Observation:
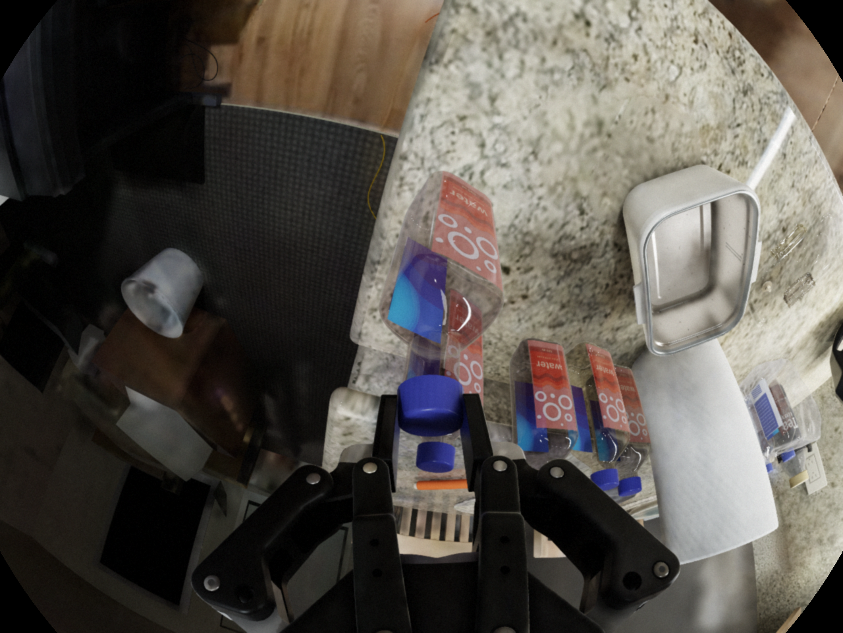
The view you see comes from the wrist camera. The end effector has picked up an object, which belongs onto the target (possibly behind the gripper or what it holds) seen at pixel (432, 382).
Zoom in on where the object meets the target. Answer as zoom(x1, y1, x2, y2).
zoom(370, 350, 480, 460)
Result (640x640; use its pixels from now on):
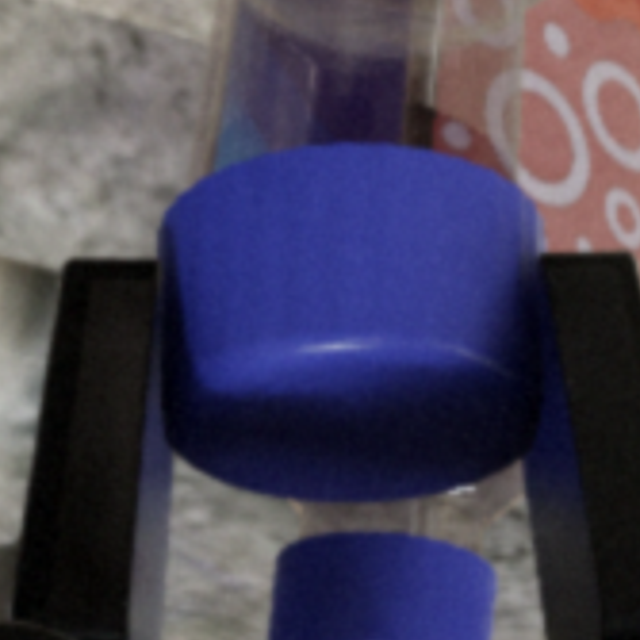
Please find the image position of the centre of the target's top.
(360, 185)
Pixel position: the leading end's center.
(351, 246)
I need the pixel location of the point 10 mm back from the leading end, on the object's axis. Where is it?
(353, 358)
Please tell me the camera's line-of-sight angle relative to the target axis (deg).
57.8°
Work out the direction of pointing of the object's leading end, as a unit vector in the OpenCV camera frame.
[0.00, -0.74, 0.67]
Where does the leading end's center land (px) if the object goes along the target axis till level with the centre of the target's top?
(357, 186)
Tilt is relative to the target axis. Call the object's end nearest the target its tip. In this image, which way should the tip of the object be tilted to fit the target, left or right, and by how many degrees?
Right, 6.0 degrees
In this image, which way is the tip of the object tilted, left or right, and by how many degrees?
Left, 6.0 degrees
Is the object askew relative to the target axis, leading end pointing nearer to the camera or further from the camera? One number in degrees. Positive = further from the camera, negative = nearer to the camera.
-0.9
